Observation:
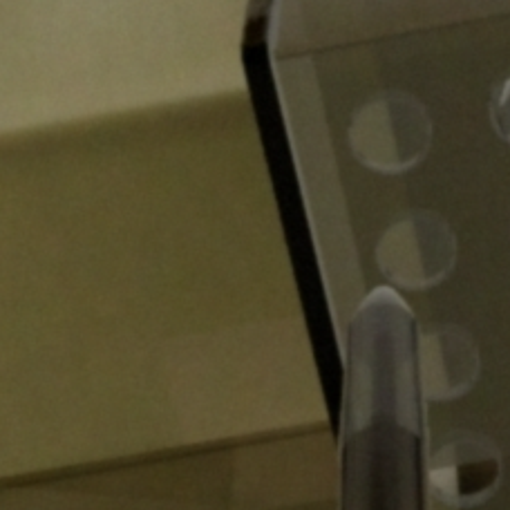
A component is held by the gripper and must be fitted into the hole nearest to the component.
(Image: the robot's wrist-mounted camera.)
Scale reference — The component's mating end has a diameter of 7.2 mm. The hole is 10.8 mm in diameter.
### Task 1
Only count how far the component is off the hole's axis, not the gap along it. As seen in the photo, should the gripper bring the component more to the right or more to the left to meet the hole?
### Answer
It should bring it more to the right.
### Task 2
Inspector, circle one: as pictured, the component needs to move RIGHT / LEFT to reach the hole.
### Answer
Right
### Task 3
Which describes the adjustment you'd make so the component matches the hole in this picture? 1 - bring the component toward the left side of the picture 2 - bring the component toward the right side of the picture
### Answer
2
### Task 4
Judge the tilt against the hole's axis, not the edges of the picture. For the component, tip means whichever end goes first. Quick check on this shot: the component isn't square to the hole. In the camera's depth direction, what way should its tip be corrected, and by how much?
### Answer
Toward the camera, 7°
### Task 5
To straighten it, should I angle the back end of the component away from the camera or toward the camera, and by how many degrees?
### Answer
Away from the camera, 7 degrees
